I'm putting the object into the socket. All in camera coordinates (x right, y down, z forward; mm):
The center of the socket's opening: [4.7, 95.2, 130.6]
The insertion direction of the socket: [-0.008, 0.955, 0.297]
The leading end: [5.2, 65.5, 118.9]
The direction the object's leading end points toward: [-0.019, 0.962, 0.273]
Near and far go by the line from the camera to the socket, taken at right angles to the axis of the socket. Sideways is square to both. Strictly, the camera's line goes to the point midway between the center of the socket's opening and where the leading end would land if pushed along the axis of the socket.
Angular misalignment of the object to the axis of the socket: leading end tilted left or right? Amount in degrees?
left, 0.5°
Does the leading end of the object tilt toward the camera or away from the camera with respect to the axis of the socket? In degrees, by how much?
toward, 1.5°
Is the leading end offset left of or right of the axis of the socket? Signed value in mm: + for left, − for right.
-0.4
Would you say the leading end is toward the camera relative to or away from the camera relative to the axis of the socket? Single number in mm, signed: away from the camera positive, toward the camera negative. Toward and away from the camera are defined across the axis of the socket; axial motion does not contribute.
-2.4
